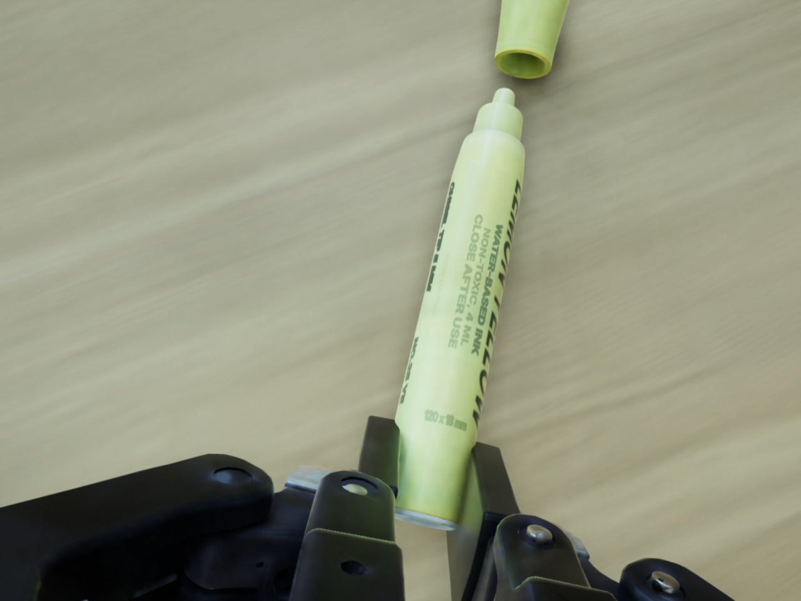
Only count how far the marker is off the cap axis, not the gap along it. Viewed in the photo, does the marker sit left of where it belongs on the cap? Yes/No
Yes
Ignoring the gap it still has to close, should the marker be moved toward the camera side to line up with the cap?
No
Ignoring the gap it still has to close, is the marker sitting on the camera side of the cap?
Yes
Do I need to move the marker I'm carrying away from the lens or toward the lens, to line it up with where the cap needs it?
I need to move it away from the lens.
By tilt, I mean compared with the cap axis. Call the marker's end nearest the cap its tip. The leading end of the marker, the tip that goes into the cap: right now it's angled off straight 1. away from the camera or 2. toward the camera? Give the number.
1
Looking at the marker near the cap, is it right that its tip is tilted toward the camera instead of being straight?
No
